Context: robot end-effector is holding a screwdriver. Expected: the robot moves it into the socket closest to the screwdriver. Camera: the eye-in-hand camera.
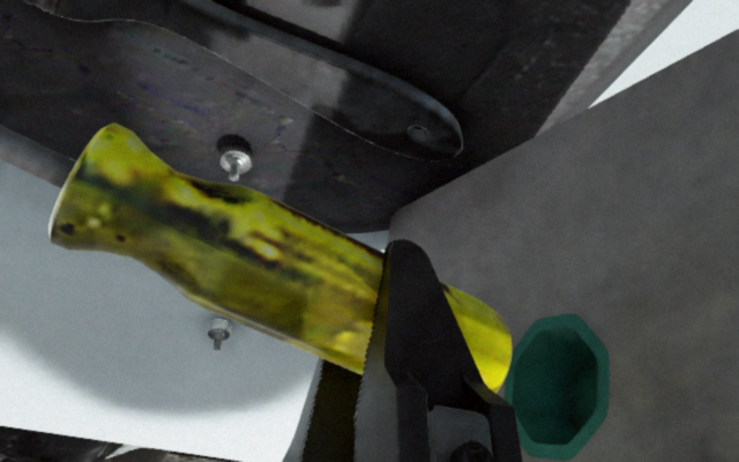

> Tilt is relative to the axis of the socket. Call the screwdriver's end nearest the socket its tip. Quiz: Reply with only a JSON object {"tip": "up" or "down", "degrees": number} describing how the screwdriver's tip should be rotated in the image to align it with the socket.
{"tip": "up", "degrees": 9}

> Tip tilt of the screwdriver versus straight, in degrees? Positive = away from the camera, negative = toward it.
-7°

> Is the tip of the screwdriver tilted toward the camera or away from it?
toward

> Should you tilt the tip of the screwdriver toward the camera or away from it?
away

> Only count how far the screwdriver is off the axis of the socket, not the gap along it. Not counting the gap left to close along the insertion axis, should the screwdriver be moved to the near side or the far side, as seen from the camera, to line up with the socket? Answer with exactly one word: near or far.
far

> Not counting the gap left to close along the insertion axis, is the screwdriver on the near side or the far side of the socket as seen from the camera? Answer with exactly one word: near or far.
near
